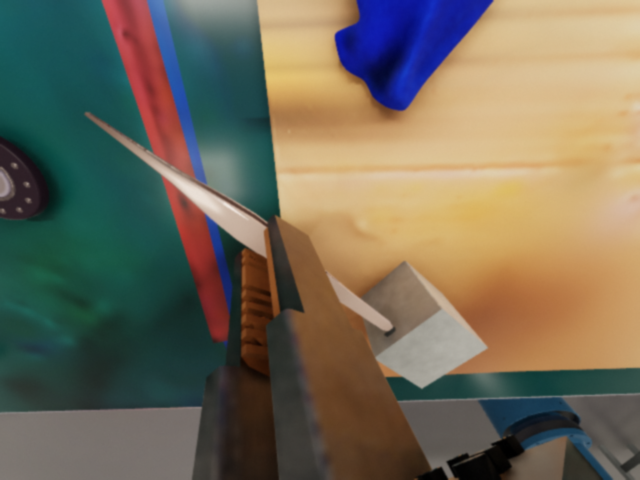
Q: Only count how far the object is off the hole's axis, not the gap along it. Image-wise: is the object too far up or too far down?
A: Too far up

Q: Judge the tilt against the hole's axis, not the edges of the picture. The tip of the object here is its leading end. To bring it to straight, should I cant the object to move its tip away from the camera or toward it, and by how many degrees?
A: Tip toward the camera, 3°

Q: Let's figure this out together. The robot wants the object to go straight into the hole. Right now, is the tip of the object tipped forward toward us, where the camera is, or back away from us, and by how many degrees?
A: Back away from us, 3 degrees.
